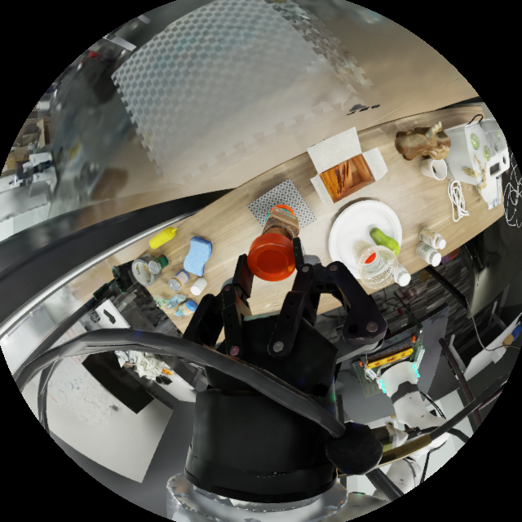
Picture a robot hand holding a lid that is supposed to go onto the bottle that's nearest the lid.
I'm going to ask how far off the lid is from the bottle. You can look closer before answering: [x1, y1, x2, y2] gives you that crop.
[210, 200, 310, 300]
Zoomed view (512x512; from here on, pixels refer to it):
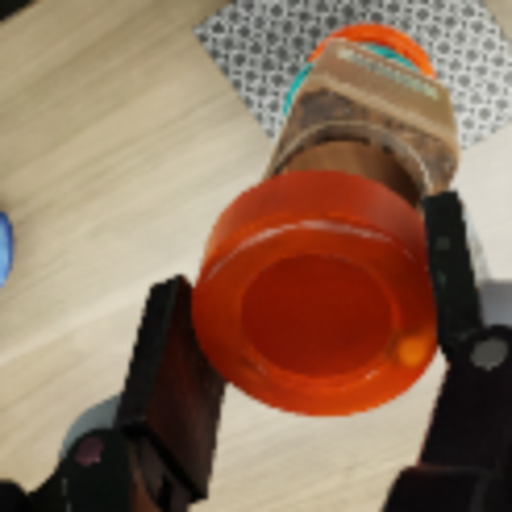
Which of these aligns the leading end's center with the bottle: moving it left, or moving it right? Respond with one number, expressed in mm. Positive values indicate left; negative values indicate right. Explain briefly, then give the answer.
Leading end at x=322, y=276, bottle at x=346, y=216
Gap along the axis ≈ 35.6 mm
Pushed straight on, it lands at x=336, y=215
Its miss has a component of 10.1 px left
Scale that way ≈ 4.58 px/mm
Offset = 10.1 / 4.58 = 2.2 mm
Final answer: -2.2
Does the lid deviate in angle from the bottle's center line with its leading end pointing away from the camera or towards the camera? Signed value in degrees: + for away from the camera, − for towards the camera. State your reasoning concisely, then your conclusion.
If it were straight, the lid would be seen about 23° from end-on
It's seen about 33° from end-on
Its back end leans 33 - 23 = 10° away from the camera, so its leading end points towards the camera
Final answer: -10
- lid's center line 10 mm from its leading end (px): x=318, y=307
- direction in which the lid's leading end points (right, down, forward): [0.12, -0.56, 0.82]
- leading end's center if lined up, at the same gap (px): x=334, y=277
